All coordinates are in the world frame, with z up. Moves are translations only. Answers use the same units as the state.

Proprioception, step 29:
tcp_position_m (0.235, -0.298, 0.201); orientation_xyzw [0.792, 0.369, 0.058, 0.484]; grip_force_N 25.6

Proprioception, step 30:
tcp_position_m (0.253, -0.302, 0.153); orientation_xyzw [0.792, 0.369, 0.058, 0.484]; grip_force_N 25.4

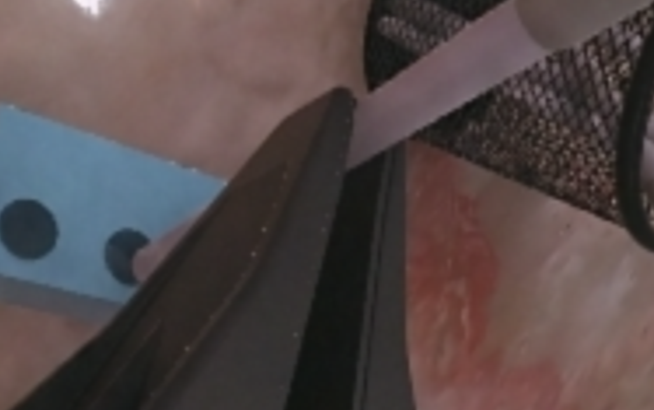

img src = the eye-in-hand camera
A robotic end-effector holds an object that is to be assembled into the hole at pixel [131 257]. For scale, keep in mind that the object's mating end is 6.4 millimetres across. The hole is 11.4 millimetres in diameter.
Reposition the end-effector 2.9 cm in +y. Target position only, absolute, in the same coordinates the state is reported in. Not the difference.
(0.253, -0.273, 0.153)
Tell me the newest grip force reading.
25.4 N
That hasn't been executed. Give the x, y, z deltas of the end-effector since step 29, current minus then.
(0.018, -0.004, -0.048)
